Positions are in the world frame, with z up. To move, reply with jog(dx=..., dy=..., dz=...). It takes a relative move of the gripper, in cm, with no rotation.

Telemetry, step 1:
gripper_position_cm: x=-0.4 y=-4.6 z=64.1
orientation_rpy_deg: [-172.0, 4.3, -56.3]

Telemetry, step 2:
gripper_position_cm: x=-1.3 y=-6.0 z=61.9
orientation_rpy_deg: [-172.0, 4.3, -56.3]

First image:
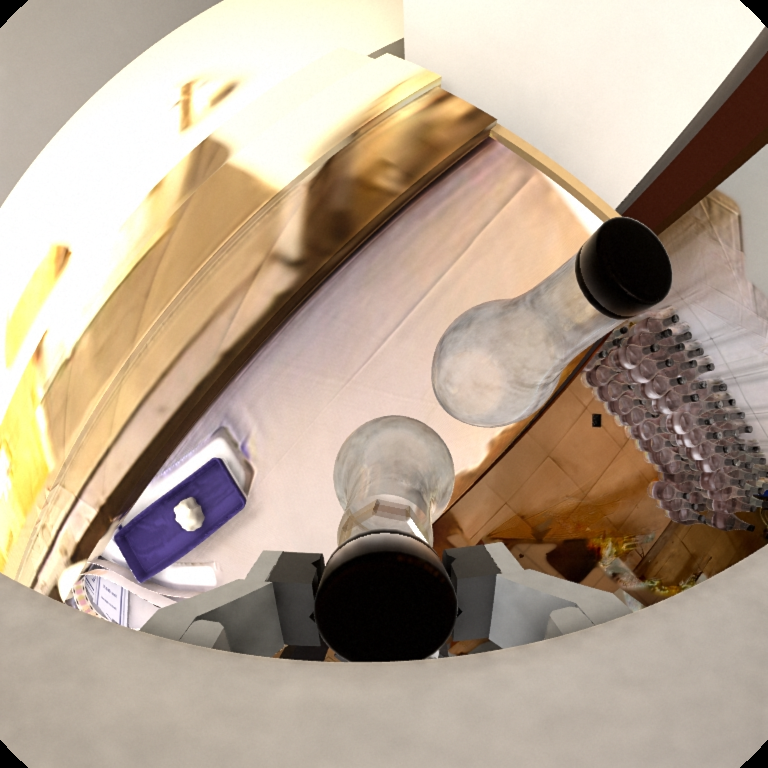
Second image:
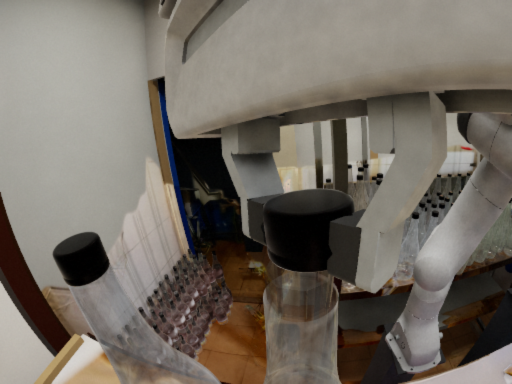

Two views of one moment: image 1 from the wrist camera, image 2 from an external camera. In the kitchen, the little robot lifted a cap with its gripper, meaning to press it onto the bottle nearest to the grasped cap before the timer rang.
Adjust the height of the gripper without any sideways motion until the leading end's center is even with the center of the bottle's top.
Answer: jog(dx=0.0, dy=0.0, dz=-0.4)
